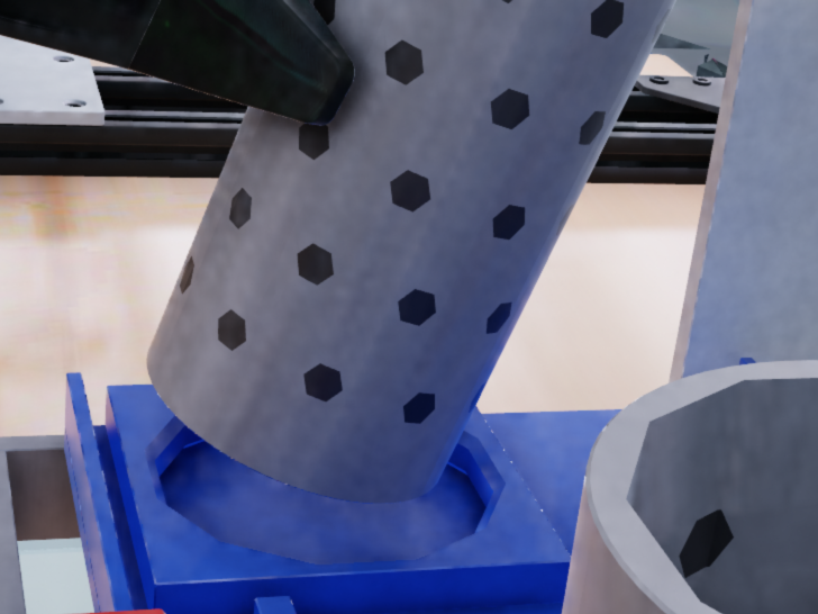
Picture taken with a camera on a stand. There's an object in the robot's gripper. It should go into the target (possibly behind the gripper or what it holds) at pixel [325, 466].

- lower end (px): (296, 409)
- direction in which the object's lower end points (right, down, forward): [-0.40, 0.84, 0.36]
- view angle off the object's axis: 65°
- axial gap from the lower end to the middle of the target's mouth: 13.5 mm
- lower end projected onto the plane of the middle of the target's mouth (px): (290, 473)
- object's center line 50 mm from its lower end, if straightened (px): (319, 151)
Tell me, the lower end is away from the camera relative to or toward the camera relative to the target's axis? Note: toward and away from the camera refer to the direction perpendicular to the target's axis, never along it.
toward
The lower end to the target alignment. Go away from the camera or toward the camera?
away
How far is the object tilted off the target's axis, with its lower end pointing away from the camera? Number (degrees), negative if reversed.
-1
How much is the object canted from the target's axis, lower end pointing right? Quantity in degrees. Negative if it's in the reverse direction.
-17
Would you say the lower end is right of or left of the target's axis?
left
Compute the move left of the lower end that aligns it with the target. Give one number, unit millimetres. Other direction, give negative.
-6.3
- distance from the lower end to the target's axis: 7.4 mm
